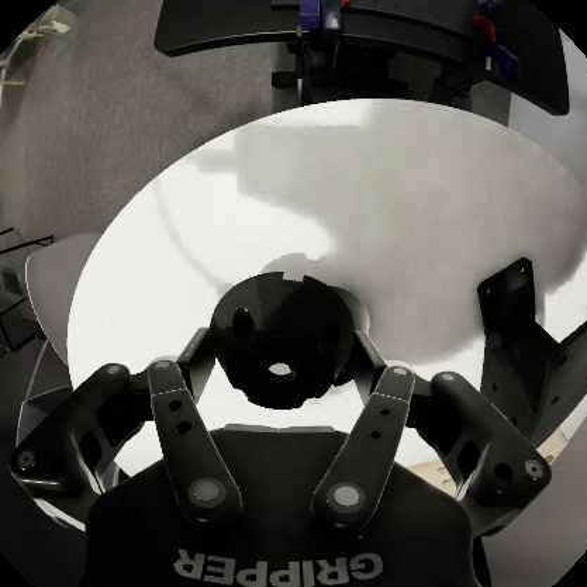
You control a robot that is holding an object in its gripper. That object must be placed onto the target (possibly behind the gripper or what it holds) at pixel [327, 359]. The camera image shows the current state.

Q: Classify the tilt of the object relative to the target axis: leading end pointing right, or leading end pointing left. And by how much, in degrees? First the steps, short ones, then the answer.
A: Leading end at [281, 341]
20 mm back along its center line: [281, 367]
If it were straight, that would be at [276, 367]
The difference has a component of 4.2 px right
At about 2.29 px/mm, that's 4.2 / 2.29 = 1.8 mm
Its back end leans asin(1.8 / 20) = 5° that way, so its leading end points left
Answer: 5 deg left

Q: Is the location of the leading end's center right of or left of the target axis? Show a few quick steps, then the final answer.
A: Leading end at [281, 341], target at [327, 359]
Gap along the axis ≈ 14.9 mm
Pushed straight on, it lands at [284, 326]
Its miss has a component of 44.3 px left
Scale that way ≈ 1.77 px/mm
Offset = 44.3 / 1.77 = 25.0 mm
Answer: Left

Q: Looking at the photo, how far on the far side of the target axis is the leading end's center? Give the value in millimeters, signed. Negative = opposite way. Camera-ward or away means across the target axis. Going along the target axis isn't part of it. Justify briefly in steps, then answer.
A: Leading end at [281, 341], target at [327, 359]
Gap along the axis ≈ 14.9 mm
Pushed straight on, it lands at [284, 326]
Its miss has a component of 30.9 px toward the camera
Scale that way ≈ 1.44 px/mm
Offset = 30.9 / 1.44 = 21.5 mm
Answer: -21.5

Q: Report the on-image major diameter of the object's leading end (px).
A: 145

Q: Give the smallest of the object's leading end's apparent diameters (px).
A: 121

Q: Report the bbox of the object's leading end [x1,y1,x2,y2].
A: [209, 272, 354, 393]

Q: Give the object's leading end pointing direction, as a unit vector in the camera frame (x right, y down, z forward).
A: [-0.02, -0.45, 0.90]

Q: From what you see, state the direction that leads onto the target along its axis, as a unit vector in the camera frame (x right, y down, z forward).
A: [0.07, -0.45, 0.89]
